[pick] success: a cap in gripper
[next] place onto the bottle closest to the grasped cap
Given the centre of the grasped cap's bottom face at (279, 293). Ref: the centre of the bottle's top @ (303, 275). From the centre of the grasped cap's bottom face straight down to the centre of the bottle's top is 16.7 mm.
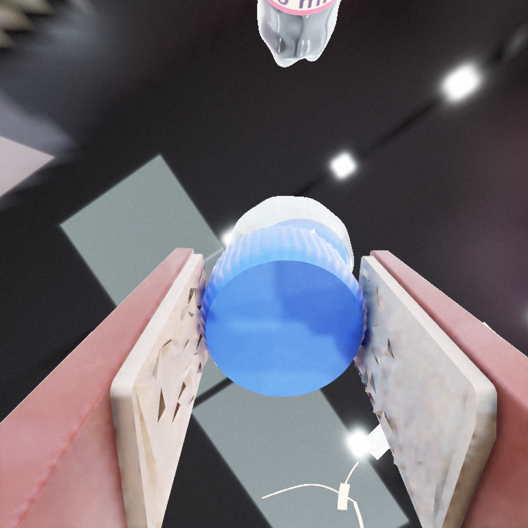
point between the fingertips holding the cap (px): (280, 304)
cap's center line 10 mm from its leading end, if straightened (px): (280, 302)
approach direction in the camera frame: [0.02, -0.07, 1.00]
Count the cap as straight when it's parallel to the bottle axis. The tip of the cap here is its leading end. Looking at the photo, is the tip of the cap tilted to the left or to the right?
To the left.
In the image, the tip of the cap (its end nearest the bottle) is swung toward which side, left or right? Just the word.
left
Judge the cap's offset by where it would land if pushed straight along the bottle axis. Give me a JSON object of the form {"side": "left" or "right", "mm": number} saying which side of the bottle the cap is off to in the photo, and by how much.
{"side": "left", "mm": 7}
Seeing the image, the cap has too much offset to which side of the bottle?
The left
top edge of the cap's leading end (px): (280, 225)
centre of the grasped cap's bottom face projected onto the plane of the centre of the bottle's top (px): (278, 284)
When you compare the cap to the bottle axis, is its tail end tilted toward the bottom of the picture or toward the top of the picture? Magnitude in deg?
16.7° down
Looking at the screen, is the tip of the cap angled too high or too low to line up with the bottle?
Too high
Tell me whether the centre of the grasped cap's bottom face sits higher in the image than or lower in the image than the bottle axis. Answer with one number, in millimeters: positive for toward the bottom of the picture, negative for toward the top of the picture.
2
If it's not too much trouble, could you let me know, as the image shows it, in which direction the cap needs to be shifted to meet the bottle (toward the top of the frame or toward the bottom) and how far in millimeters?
Toward the top of the frame, 2 mm
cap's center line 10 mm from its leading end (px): (282, 316)
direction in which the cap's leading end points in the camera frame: [-0.01, -0.35, 0.94]
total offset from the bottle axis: 7 mm
